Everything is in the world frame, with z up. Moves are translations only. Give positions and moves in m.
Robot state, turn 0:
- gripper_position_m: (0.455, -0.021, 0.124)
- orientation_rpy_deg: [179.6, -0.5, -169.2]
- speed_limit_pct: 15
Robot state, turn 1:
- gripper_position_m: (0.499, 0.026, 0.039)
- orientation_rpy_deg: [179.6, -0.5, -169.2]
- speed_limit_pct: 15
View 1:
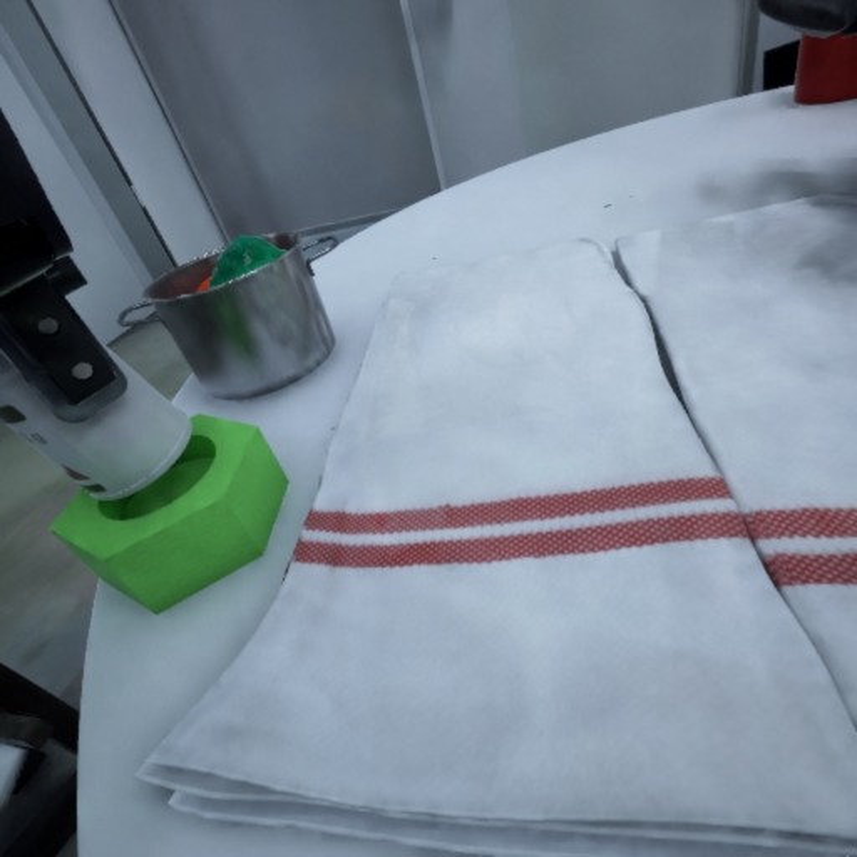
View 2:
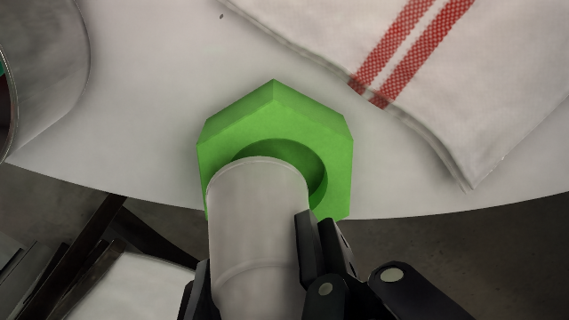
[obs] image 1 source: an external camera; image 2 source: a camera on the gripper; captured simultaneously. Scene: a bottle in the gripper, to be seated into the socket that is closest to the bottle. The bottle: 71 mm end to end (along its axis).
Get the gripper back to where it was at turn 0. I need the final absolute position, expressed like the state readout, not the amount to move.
(0.455, -0.021, 0.124)
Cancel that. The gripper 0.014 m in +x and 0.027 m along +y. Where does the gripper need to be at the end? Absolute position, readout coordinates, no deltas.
(0.513, 0.053, 0.039)
